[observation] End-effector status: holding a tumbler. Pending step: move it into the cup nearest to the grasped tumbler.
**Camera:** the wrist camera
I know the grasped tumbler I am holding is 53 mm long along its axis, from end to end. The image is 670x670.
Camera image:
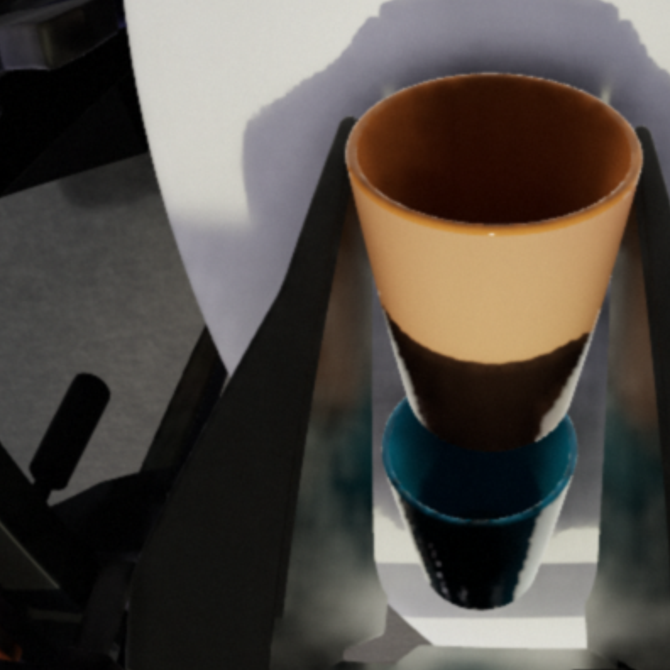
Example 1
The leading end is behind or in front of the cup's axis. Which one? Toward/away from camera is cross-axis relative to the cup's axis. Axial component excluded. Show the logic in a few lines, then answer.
Leading end at (489, 387), cup at (479, 441)
Gap along the axis ≈ 21.7 mm
Pushed straight in, it lands at (488, 456)
Its miss has a component of 14.8 px toward the viewer
Scale that way ≈ 3.87 px/mm
Offset = 14.8 / 3.87 = 3.8 mm
Answer: In front
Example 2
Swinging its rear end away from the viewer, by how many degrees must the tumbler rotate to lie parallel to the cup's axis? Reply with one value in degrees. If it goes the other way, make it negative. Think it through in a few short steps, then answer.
If it were straight, the tumbler would be seen about 41° from end-on
It's seen about 40° from end-on
Its rear end leans 41 - 40 = 1° toward the viewer, so its leading end points away from the viewer
Answer: 1
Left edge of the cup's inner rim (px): (387, 440)
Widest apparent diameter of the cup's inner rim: 182 px
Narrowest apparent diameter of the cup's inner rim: 145 px
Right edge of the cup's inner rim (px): (571, 441)
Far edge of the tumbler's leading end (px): (489, 328)
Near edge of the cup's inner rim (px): (478, 520)
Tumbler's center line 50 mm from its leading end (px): (494, 154)
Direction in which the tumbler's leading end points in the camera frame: [-0.04, 0.74, 0.67]
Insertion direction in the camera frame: [-0.04, 0.76, 0.65]
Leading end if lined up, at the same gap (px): (479, 371)
